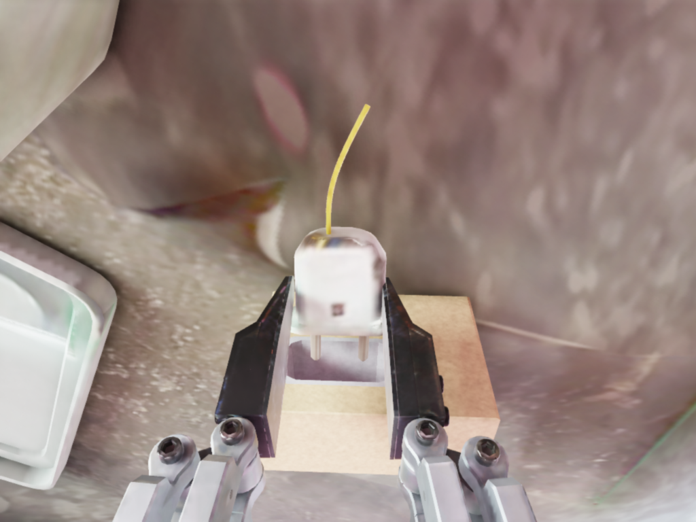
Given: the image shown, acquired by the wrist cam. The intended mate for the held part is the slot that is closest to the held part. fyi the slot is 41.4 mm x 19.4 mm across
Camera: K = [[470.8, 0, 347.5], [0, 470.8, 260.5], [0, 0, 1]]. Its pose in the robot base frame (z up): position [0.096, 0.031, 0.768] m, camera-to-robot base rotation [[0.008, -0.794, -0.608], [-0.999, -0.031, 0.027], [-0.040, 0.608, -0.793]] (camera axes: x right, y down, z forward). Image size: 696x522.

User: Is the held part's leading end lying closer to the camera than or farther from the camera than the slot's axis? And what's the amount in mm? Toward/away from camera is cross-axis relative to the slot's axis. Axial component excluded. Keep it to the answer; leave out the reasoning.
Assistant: 1 mm closer

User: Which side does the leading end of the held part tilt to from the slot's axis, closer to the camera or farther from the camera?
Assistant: Closer
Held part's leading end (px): (339, 359)

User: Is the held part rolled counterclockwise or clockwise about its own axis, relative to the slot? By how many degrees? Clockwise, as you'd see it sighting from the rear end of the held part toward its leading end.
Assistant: 1° counterclockwise

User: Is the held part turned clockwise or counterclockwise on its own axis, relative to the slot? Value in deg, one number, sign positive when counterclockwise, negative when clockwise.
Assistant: 1
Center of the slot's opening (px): (338, 360)
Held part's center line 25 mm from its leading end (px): (340, 303)

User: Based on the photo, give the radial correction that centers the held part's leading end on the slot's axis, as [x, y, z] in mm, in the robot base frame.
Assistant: [0.0, 0.3, -0.5]
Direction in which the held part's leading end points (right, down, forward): [-0.02, 0.87, 0.49]

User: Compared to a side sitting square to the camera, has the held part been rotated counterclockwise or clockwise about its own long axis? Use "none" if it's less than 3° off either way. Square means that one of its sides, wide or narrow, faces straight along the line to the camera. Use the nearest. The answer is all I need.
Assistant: none
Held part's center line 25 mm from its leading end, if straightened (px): (339, 310)
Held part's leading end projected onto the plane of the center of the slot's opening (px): (339, 361)

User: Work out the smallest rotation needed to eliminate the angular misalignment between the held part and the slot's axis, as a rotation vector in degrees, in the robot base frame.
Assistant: [0, -8, 0]
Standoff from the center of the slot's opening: 1 mm
